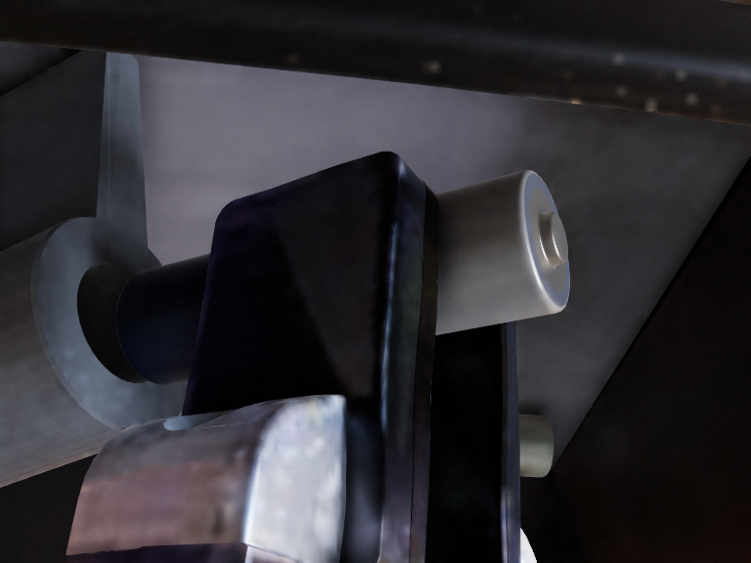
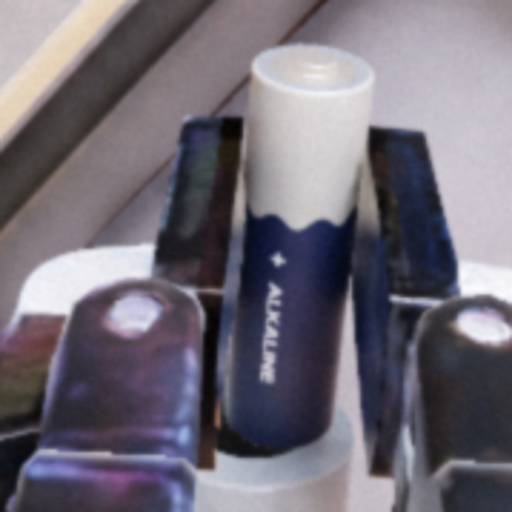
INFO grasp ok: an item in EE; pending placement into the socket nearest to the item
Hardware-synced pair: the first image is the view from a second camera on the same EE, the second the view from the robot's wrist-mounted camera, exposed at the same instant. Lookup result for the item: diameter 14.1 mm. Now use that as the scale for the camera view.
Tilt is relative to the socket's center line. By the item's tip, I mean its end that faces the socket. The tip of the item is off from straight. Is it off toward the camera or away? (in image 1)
away

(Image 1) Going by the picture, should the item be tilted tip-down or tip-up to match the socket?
tip-down

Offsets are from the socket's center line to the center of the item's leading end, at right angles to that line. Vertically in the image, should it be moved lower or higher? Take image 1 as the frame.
Higher

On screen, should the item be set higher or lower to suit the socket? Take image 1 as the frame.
higher

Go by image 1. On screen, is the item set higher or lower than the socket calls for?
lower

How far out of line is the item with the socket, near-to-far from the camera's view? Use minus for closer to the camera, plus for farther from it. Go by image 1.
+3 mm

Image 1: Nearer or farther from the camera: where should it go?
nearer
